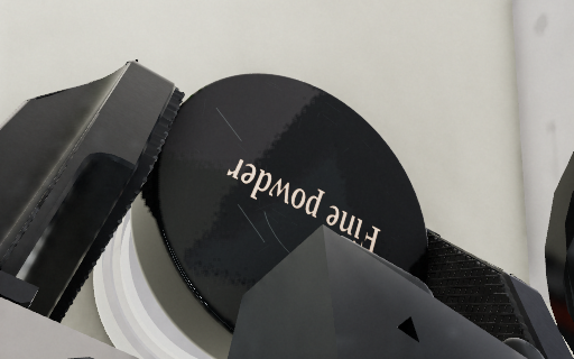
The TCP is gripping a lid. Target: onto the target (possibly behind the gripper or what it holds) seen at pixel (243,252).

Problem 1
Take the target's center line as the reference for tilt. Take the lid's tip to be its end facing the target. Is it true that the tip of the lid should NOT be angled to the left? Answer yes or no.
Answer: yes
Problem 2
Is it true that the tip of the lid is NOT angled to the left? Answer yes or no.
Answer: no
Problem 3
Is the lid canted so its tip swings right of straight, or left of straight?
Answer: Left
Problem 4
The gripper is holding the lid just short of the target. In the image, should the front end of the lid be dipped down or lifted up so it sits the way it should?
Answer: up
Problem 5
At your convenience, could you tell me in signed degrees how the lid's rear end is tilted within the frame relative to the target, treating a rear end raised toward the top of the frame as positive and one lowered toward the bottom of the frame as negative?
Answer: +7°
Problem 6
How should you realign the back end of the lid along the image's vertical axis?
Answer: Tilt it down
